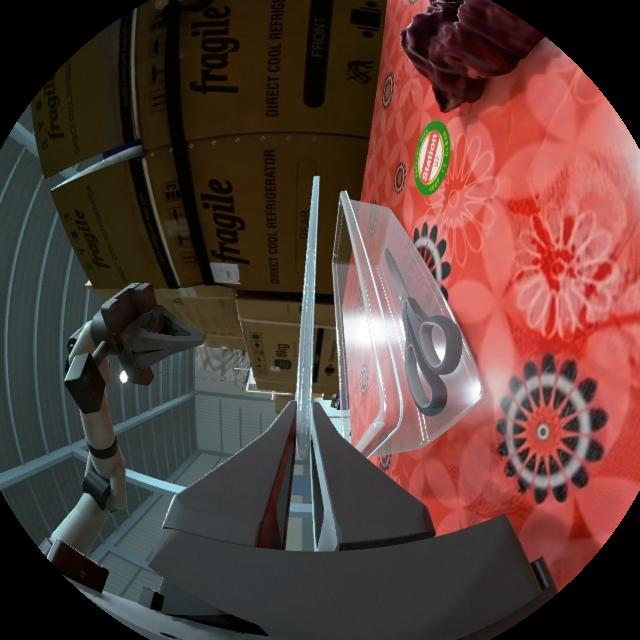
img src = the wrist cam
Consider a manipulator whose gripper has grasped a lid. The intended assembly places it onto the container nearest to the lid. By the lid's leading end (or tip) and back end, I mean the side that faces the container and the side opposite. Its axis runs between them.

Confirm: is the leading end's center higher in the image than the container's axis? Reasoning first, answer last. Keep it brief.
Leading end at [313, 287], container at [343, 294]
Gap along the axis ≈ 27.4 mm
Pushed straight on, it lands at [342, 288]
Its miss has a component of 5.8 px up in the image
Scale that way ≈ 1.09 px/mm
Offset = 5.8 / 1.09 = 5.3 mm
Final answer: yes

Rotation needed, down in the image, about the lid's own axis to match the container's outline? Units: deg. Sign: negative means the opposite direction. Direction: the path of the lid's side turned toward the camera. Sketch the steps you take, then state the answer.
Across its leading end, its midline runs from [311, 324] to [317, 233]
Matched to the container, that would run from [310, 329] to [317, 229]
So it's rolled about 7° down in the image
Final answer: -7

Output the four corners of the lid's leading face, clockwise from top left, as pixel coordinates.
[319, 174], [310, 431], [306, 459], [314, 248]

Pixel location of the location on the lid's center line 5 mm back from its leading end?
[308, 286]

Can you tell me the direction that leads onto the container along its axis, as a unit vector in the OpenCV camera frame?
[1.00, 0.05, 0.05]

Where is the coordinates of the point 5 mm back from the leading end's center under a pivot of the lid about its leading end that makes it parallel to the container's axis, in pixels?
[308, 286]
